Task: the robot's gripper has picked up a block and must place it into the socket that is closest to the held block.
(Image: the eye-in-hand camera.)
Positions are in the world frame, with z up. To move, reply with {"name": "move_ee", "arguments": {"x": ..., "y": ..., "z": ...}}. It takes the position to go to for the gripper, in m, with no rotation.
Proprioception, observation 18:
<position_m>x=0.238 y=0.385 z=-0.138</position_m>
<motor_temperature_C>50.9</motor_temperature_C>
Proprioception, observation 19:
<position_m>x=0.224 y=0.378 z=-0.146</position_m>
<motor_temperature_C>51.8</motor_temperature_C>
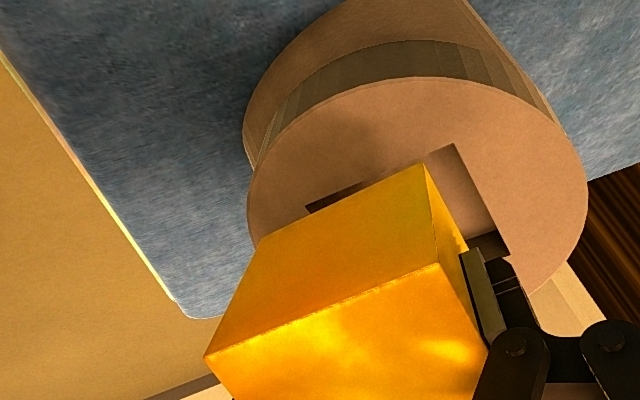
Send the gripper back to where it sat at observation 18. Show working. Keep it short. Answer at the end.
Now at x=0.224 y=0.378 z=-0.146
Move by x=0.014 y=0.007 z=0.008
x: 0.224 + 0.014 = 0.238
y: 0.378 + 0.007 = 0.385
z: -0.146 + 0.008 = -0.138
Answer: {"name": "move_ee", "arguments": {"x": 0.238, "y": 0.385, "z": -0.138}}
